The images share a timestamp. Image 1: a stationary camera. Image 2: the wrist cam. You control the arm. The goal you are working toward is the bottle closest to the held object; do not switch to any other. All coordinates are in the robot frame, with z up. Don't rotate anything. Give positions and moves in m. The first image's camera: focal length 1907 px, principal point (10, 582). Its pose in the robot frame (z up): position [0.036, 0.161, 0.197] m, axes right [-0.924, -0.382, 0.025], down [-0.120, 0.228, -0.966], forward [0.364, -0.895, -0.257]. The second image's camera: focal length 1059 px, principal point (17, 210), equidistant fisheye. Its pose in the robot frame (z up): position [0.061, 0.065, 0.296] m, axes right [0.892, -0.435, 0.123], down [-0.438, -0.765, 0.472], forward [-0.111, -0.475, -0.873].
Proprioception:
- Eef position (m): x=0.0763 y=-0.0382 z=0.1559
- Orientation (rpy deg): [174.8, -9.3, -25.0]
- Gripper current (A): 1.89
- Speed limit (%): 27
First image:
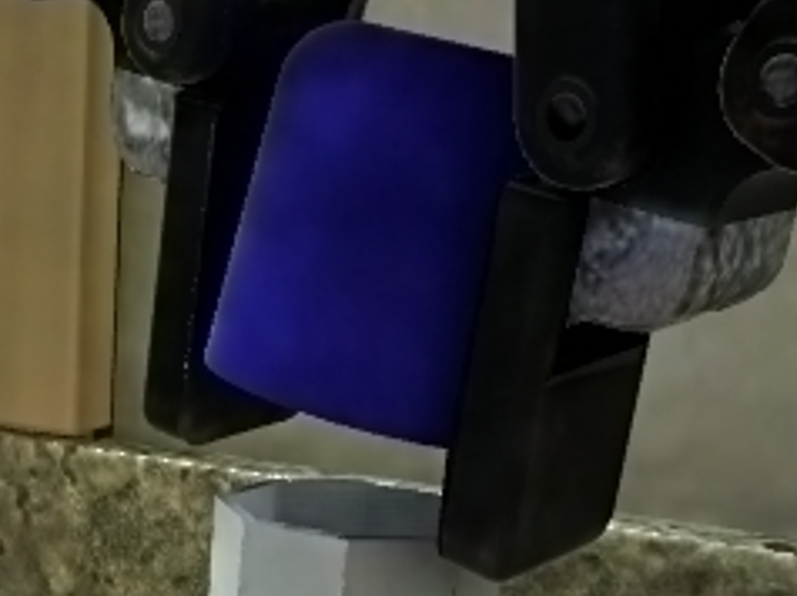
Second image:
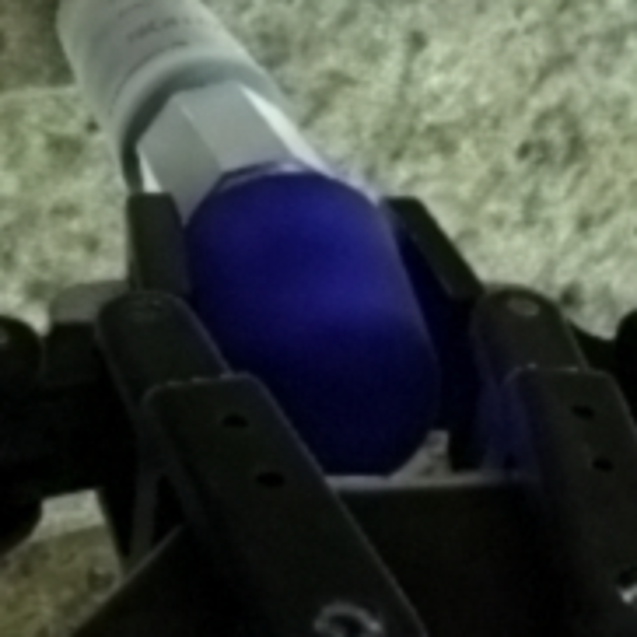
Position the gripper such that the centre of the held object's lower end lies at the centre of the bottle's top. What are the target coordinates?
x=0.0773 y=-0.0399 z=0.1440
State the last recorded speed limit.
27%
